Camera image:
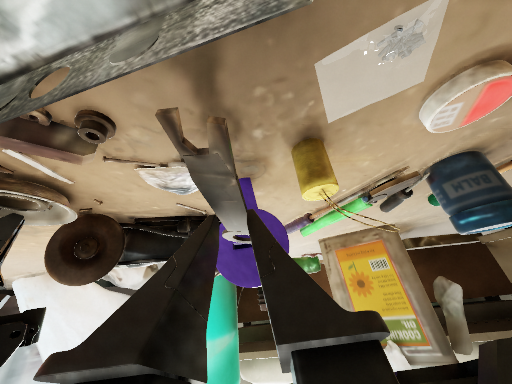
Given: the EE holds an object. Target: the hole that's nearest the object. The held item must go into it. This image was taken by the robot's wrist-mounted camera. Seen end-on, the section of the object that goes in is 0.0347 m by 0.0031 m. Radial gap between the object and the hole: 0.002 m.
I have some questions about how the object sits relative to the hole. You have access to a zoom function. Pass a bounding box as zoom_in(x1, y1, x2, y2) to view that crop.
zoom_in(170, 170, 280, 280)
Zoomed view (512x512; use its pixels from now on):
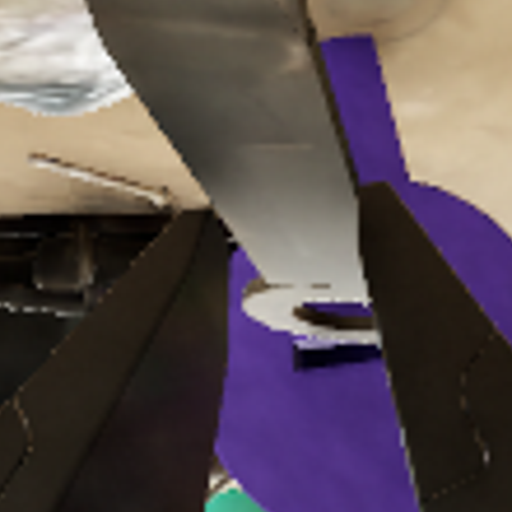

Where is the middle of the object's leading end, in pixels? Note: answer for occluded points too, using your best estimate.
(362, 334)

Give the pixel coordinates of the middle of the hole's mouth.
(373, 345)

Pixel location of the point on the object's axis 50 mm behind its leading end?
(327, 256)

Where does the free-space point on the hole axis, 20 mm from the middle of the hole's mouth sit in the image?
(361, 326)

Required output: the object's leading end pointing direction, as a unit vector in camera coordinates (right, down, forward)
[0.07, 0.47, 0.88]

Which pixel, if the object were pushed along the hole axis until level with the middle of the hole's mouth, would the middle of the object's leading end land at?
(380, 363)

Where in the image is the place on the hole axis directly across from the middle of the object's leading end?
(354, 314)

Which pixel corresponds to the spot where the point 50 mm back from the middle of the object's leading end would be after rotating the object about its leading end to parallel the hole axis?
(319, 263)

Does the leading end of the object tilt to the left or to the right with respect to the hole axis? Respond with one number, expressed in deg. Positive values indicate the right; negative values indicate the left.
-1

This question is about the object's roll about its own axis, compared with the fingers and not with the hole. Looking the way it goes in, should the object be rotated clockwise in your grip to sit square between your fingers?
No

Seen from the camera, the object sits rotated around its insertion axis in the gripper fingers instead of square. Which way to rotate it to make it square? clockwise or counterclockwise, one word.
counterclockwise

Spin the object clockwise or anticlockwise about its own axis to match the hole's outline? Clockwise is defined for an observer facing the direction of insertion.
Anticlockwise

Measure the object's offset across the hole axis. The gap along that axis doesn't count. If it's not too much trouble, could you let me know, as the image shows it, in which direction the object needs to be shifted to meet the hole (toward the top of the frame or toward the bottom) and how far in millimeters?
Toward the top of the frame, 4 mm
